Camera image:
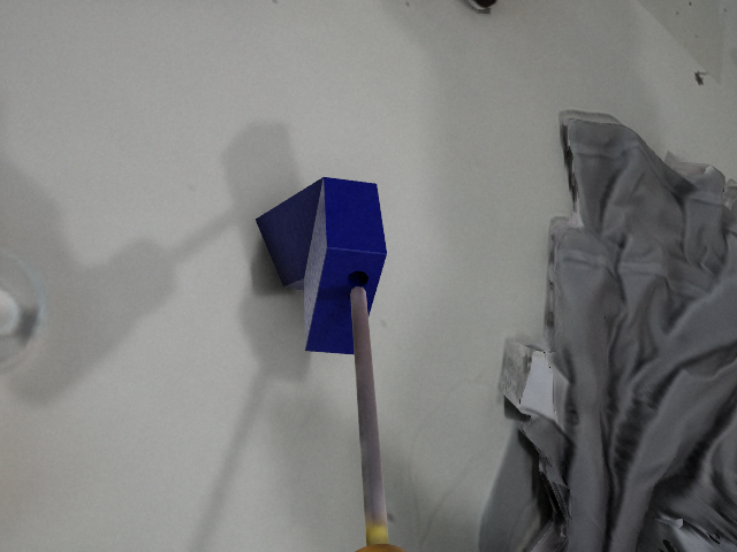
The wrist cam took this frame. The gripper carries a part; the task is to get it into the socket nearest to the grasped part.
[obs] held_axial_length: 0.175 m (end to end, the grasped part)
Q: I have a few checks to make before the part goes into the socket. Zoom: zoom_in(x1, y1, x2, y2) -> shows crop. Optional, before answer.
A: zoom_in(280, 250, 400, 370)
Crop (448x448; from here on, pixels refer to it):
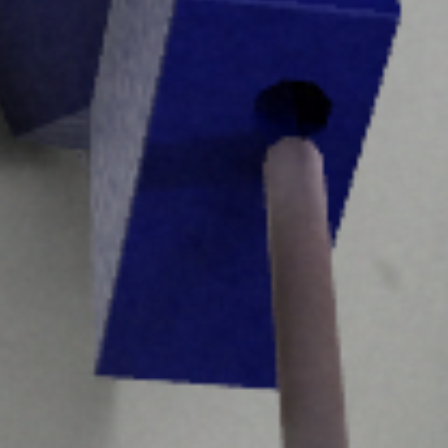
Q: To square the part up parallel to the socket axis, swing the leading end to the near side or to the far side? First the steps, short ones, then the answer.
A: If it were straight, the part would be seen about 44° from end-on
It's seen about 38° from end-on
Its rear end leans 44 - 38 = 6° to the near side, so its leading end points to the far side
So: Near side
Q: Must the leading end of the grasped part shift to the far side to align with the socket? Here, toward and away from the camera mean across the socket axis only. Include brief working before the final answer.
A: Leading end at (292,160), socket at (291,111)
Gap along the axis ≈ 2.4 mm
Pushed straight in, it lands at (291,140)
Its miss has a component of 29.1 px to the far side
Scale that way ≈ 9.01 px/mm
Offset = 29.1 / 9.01 = 3.2 mm
So: No
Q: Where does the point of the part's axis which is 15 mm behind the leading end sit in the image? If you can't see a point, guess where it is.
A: (301,281)
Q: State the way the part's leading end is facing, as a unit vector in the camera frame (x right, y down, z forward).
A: [-0.05, -0.59, 0.80]
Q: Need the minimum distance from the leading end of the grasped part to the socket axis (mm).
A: 3.2
